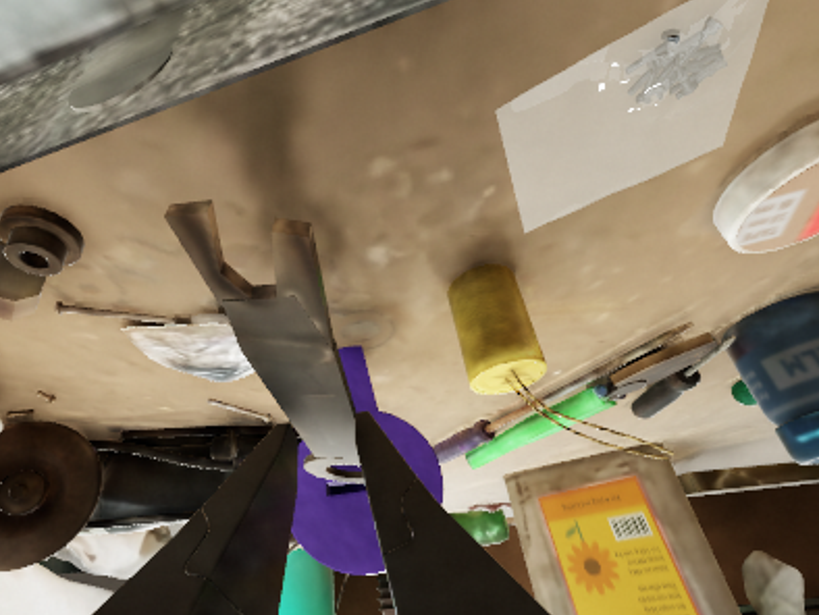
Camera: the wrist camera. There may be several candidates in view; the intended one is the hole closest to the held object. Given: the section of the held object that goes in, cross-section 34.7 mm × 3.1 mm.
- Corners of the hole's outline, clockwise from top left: (325, 482), (397, 472), (399, 486), (326, 496)
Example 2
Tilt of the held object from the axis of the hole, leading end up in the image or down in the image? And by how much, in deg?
1° down
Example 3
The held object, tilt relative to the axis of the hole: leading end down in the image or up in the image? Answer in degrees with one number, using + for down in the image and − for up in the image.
1
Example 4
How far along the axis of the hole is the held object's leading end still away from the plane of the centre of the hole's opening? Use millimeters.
Unclear from nearly end-on: roughly 15 to 38 mm. A side view would help.
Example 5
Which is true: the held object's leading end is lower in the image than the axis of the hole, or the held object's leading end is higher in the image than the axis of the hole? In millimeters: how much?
4.2 mm lower
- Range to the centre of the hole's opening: 21.6 cm
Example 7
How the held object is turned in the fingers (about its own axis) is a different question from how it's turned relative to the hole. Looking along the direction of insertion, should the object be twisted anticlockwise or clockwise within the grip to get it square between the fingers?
anticlockwise
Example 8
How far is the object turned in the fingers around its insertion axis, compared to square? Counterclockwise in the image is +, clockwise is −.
-11°
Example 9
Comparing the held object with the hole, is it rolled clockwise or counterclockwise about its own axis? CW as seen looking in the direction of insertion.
Clockwise
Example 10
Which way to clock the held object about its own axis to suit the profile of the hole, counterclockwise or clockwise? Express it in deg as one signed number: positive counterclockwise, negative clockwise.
10
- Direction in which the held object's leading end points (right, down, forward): [0.07, 0.47, 0.88]
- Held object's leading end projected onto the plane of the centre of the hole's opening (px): (365, 492)
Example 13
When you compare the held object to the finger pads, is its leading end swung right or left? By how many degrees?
0°
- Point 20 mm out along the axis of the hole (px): (357, 476)
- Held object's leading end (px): (357, 479)
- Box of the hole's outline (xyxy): [325, 472, 399, 496]
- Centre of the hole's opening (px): (362, 484)
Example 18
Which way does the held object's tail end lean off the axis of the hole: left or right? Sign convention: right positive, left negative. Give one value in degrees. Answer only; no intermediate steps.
1
